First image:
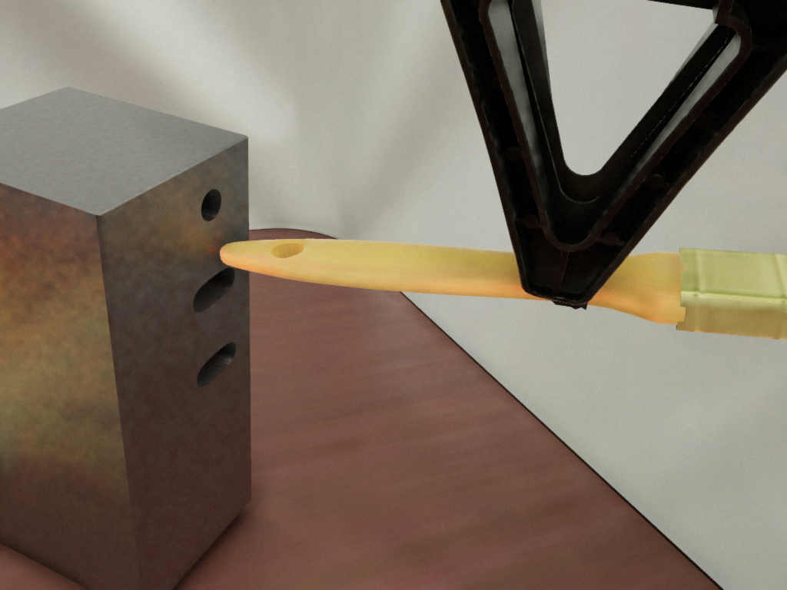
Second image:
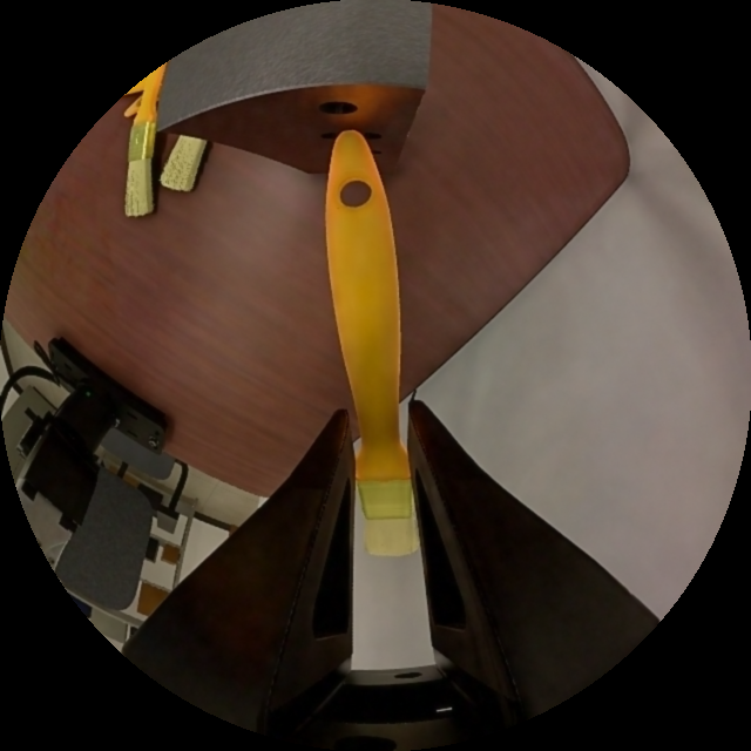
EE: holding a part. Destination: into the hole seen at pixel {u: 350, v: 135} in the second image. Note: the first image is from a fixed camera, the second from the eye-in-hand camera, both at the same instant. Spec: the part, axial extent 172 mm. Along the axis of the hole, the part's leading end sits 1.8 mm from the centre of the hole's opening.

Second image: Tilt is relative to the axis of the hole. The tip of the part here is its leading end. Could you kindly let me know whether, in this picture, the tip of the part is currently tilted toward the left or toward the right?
The tip is tilted toward the left.
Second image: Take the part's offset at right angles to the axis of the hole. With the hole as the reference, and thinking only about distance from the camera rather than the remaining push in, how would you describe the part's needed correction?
Further from the camera
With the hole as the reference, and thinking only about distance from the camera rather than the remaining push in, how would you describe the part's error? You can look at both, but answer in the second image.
Closer to the camera than the target
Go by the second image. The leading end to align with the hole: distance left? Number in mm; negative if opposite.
-0.5
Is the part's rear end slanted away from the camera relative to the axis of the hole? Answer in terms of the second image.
No
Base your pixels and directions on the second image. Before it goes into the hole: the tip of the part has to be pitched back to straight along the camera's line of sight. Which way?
Toward the lens
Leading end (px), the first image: (221, 252)
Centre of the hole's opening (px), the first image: (214, 289)
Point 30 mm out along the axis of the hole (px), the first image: (321, 327)
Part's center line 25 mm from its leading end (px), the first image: (319, 260)
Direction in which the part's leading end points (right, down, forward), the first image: [-0.96, -0.08, 0.27]
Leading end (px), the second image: (349, 131)
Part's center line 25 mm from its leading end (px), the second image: (358, 223)
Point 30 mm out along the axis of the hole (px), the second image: (344, 233)
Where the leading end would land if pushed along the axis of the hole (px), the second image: (349, 125)
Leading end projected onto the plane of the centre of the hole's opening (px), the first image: (215, 250)
